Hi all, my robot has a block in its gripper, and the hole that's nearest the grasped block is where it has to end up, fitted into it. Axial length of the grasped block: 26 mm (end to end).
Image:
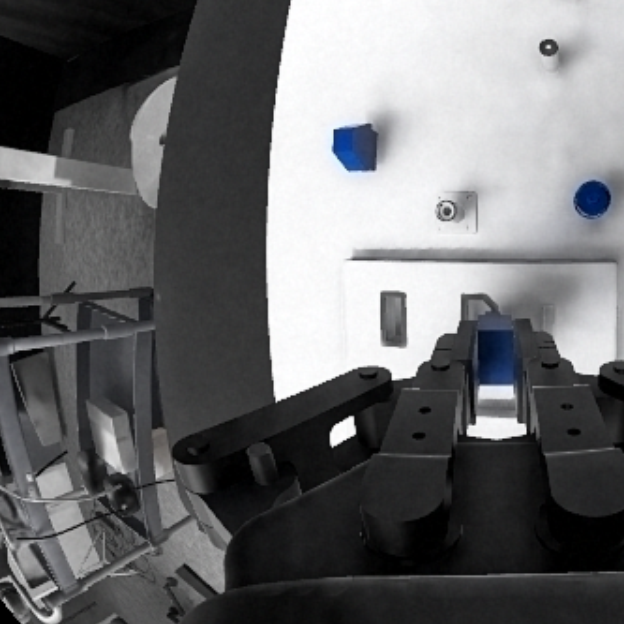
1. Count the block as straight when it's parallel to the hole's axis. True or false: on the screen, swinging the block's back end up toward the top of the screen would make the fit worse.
False
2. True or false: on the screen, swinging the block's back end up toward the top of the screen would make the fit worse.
False
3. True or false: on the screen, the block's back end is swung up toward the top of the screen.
False
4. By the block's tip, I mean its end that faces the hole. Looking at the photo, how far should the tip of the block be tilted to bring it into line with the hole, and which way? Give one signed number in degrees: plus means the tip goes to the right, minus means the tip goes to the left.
10°
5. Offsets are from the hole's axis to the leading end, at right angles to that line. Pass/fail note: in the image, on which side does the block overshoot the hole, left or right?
Right
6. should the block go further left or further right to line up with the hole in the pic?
further left
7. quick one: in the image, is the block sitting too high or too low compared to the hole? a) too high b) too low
b
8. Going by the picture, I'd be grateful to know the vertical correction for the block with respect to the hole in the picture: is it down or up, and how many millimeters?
Up, 2.5 mm
